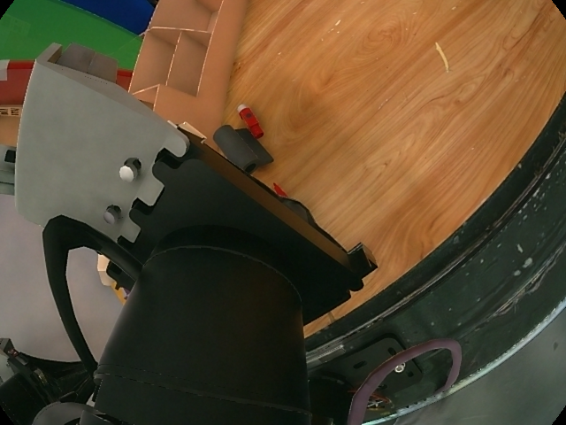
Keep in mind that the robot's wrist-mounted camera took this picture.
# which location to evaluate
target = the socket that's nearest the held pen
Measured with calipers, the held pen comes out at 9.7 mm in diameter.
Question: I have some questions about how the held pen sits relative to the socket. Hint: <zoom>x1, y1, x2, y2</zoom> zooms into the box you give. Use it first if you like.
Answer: <zoom>220, 130, 320, 230</zoom>
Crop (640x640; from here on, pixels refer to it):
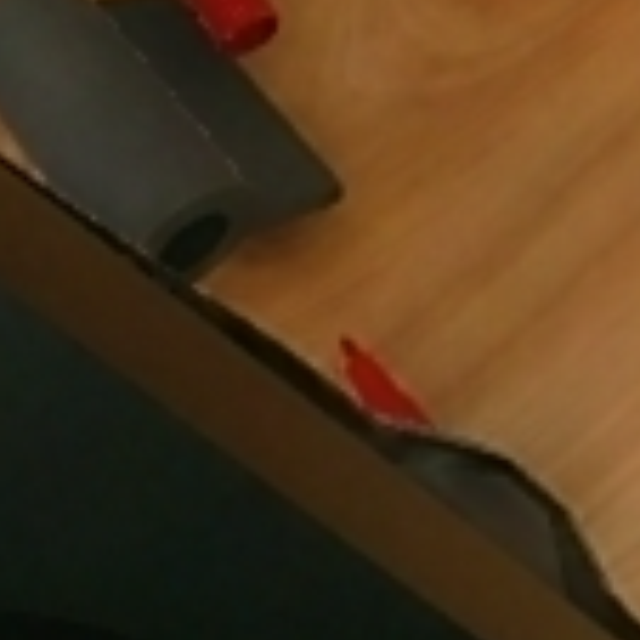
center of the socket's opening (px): (193, 243)
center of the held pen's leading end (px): (343, 337)
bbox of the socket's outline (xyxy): [156, 212, 229, 274]
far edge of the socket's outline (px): (205, 257)
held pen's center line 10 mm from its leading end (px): (377, 391)
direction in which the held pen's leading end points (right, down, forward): [-0.46, -0.76, 0.46]
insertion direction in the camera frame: [-0.61, -0.76, 0.22]
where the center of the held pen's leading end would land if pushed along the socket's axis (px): (240, 212)
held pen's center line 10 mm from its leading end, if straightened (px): (388, 393)
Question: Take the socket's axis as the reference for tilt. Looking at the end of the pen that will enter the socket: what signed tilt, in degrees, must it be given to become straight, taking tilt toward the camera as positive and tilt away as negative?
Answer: 15°
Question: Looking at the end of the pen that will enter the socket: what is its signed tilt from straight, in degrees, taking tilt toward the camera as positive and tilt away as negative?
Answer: -15°
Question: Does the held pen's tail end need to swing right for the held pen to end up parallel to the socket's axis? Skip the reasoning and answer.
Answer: yes
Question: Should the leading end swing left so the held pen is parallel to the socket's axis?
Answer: yes
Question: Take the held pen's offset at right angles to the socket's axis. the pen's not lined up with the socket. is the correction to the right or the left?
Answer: to the left
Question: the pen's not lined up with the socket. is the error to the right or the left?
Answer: to the right
